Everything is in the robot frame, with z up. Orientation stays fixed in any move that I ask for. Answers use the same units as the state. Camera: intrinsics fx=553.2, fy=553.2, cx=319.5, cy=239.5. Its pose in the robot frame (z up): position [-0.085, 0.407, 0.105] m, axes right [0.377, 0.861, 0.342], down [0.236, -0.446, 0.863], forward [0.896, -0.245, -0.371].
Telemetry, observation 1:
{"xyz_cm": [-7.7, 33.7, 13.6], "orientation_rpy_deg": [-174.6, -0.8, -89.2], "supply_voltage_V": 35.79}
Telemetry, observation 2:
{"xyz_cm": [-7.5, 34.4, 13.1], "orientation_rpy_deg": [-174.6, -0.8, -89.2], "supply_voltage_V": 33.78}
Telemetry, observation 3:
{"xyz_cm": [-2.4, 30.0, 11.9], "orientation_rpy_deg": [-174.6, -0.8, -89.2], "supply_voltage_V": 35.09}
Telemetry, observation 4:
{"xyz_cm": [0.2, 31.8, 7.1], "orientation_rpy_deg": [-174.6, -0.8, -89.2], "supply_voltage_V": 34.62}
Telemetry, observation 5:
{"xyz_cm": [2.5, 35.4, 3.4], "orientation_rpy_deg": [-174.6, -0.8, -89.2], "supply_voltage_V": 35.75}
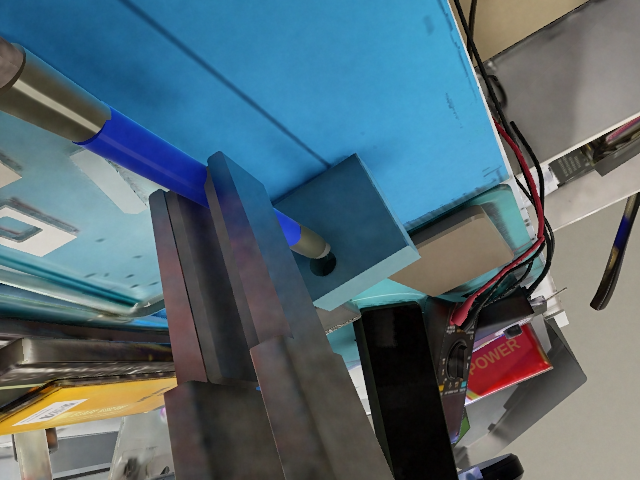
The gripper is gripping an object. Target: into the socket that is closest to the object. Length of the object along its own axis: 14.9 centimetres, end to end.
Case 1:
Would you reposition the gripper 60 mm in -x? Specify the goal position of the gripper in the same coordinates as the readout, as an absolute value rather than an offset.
[-3.5, 35.4, 3.4]
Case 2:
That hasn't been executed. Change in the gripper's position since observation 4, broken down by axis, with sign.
[2.3, 3.6, -3.7]
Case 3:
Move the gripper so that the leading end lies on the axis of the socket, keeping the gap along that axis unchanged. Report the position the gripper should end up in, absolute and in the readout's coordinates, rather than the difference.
[2.5, 35.2, 3.8]
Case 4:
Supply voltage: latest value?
35.75 V
